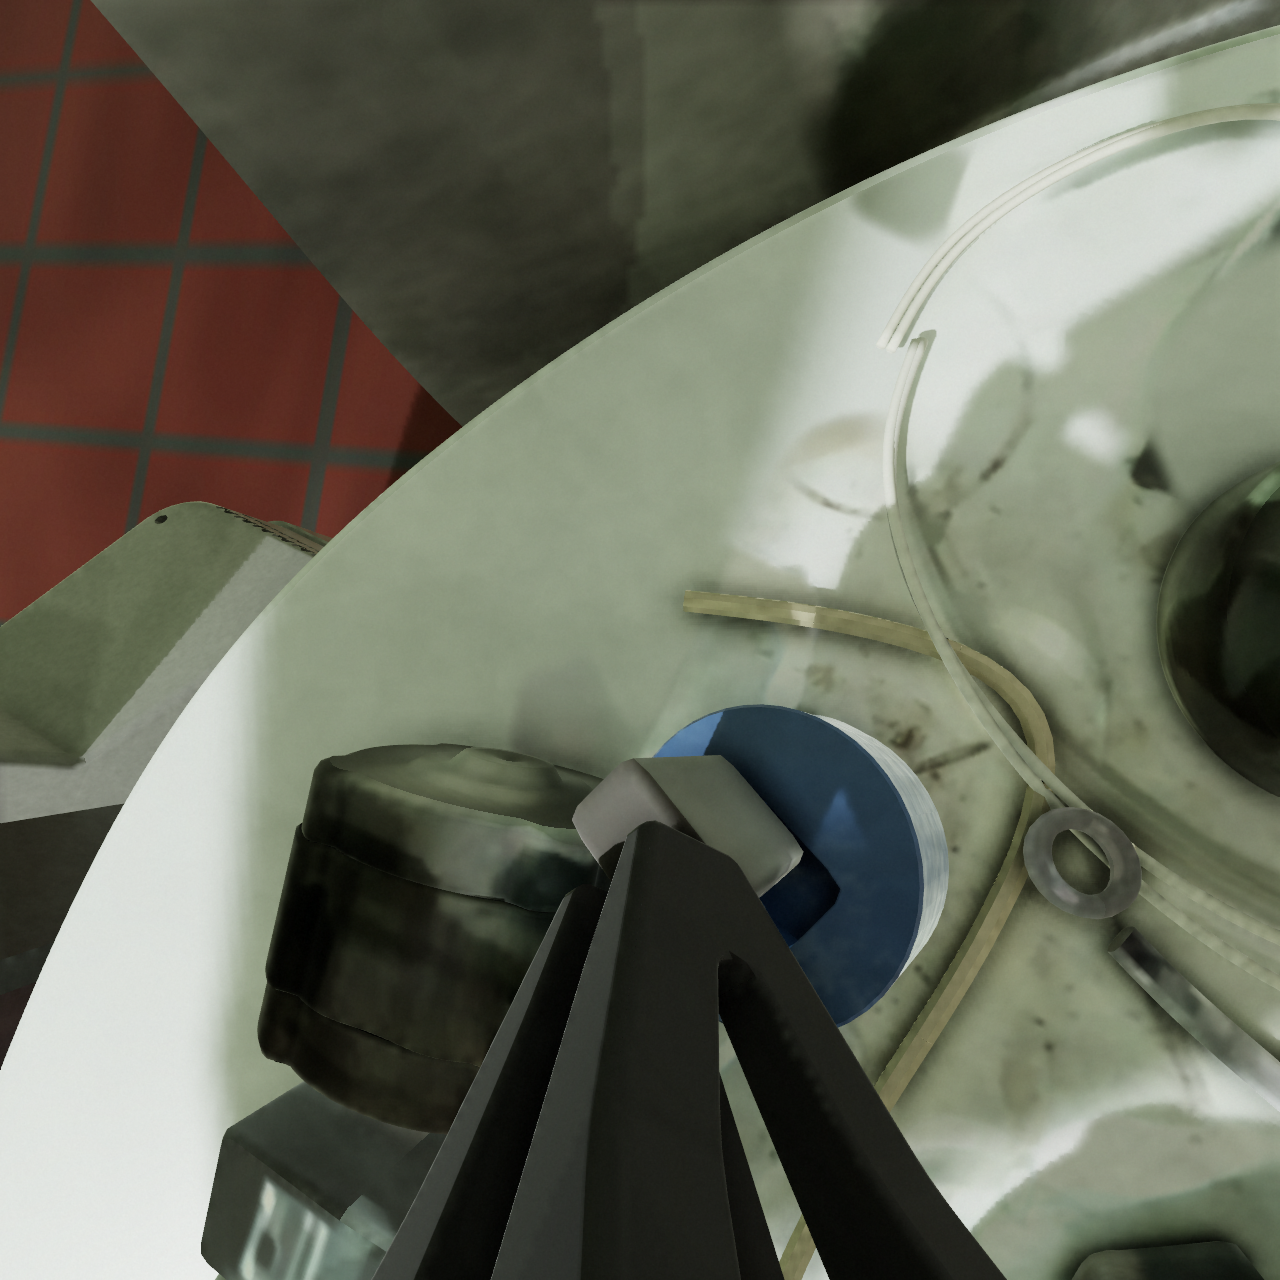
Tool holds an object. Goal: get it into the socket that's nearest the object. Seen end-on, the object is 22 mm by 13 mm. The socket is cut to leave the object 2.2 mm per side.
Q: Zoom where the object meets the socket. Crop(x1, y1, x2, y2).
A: crop(550, 590, 970, 1010)
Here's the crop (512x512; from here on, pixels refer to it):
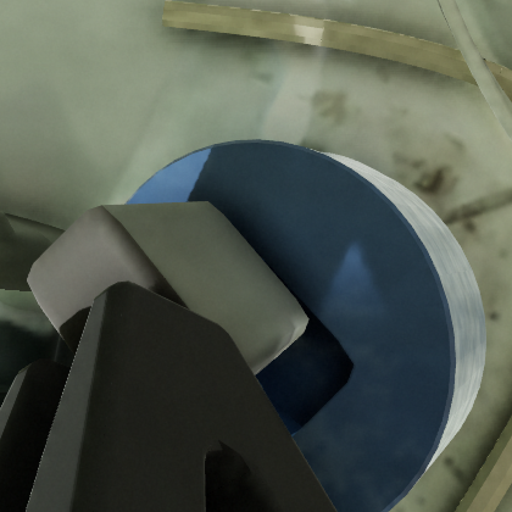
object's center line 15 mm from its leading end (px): (191, 298)

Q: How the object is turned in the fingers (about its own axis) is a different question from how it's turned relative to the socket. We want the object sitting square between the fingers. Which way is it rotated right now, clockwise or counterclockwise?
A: Right now it's rotated counterclockwise, by 10°.
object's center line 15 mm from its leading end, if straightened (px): (181, 290)

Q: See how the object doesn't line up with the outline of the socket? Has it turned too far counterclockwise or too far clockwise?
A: clockwise

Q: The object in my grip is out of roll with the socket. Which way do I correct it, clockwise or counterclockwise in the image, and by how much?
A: Counterclockwise, by 3°.
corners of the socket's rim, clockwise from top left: (225, 217), (363, 367), (272, 456), (148, 301)
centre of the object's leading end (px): (228, 285)
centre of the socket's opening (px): (247, 332)
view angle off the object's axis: 19°

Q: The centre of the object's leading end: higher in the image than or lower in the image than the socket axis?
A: higher

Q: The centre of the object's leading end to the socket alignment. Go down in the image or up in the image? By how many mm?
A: down, 6 mm
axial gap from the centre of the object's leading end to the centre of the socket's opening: 2 mm

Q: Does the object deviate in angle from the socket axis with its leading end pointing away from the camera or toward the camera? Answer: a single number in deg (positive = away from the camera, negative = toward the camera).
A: +4

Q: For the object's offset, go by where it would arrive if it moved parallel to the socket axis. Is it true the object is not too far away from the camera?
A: No

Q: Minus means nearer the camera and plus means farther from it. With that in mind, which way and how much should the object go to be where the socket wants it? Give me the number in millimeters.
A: -1 mm
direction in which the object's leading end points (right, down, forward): [0.43, 0.14, 0.89]
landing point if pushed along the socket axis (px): (233, 285)
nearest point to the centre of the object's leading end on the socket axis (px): (242, 333)
